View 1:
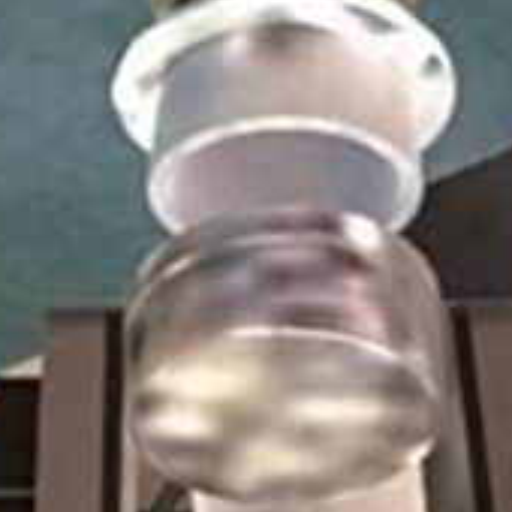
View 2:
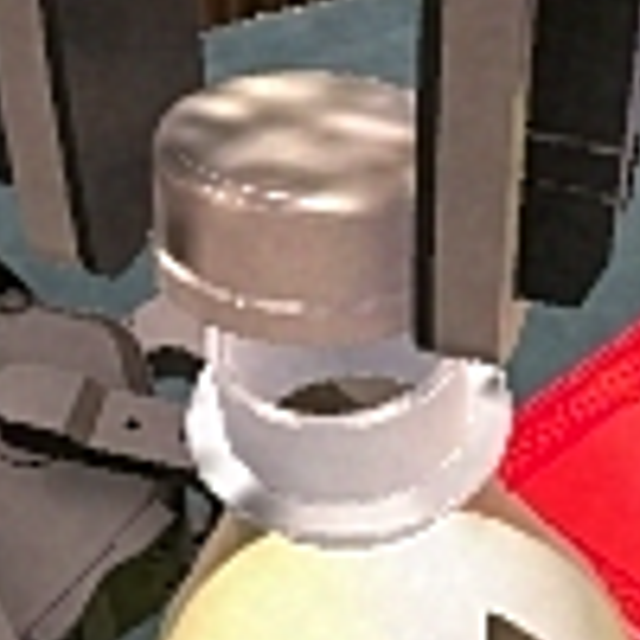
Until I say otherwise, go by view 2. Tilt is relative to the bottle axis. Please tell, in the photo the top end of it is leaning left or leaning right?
right

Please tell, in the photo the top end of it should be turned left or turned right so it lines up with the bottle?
left

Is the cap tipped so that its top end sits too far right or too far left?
right

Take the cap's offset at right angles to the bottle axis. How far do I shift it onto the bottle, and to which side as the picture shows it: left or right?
1.4 mm to the right

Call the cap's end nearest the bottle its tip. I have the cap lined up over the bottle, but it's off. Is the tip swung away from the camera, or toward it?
Toward the camera.

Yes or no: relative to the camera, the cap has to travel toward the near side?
No
